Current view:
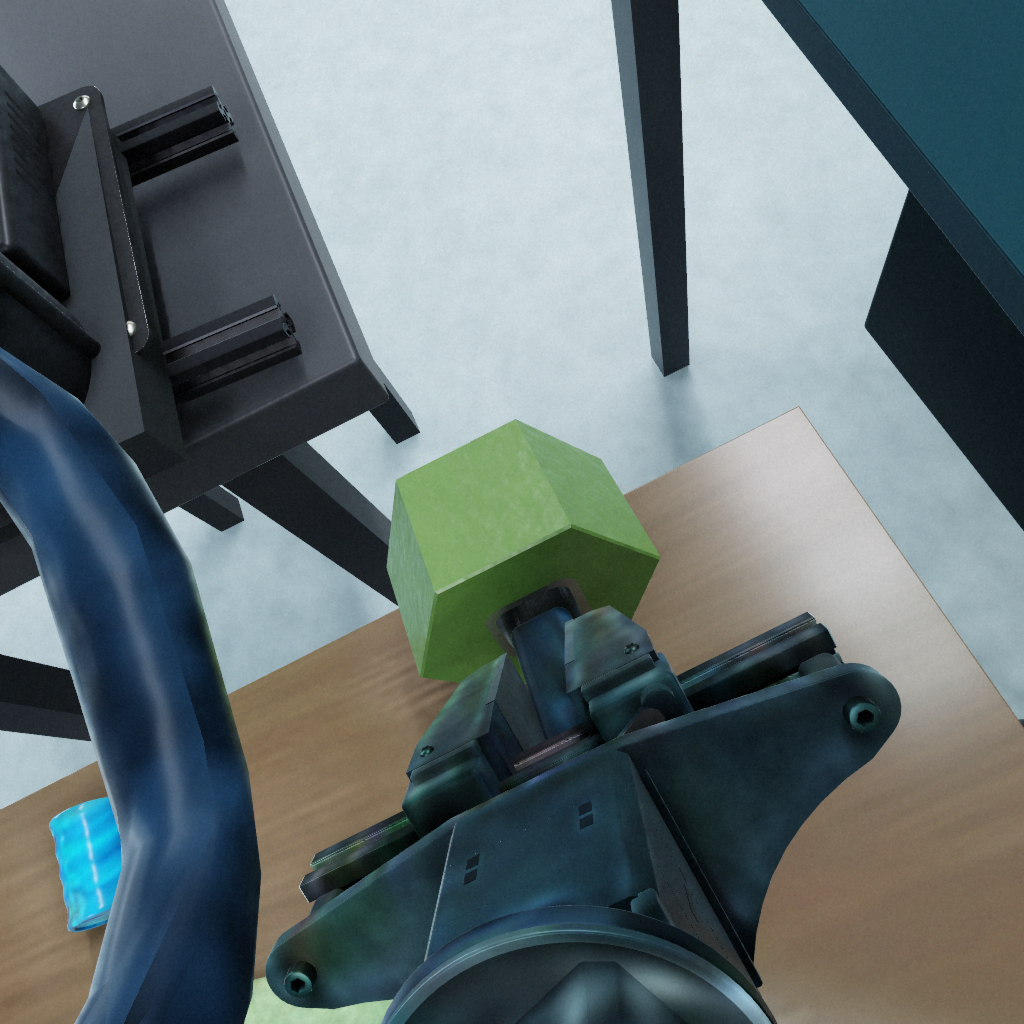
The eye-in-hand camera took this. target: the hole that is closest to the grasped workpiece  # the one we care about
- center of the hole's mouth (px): [540, 619]
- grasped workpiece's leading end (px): [544, 628]
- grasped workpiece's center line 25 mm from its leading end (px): [576, 713]
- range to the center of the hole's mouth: 19.8 cm
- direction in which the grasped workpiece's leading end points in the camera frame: [-0.26, -0.65, 0.71]
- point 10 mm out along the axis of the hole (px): [554, 651]
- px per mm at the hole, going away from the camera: 2.1
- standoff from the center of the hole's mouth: 3 mm
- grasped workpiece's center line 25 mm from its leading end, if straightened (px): [583, 716]
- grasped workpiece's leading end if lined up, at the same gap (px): [545, 629]
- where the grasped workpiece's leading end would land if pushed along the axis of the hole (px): [540, 618]
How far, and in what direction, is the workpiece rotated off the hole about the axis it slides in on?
3.4 degrees counterclockwise
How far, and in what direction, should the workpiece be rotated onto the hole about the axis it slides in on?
3.4 degrees clockwise
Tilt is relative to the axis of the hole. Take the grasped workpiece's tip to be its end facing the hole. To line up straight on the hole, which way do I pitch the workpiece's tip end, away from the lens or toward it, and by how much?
Toward the lens, 6.3°
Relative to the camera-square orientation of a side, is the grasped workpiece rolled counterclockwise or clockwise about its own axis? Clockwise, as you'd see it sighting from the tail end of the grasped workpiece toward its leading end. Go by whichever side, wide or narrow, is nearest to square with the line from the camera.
counterclockwise
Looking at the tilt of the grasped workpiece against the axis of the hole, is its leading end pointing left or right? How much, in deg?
right, 2.7°
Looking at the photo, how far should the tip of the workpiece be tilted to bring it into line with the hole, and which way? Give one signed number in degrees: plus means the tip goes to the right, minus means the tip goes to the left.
-2.7°
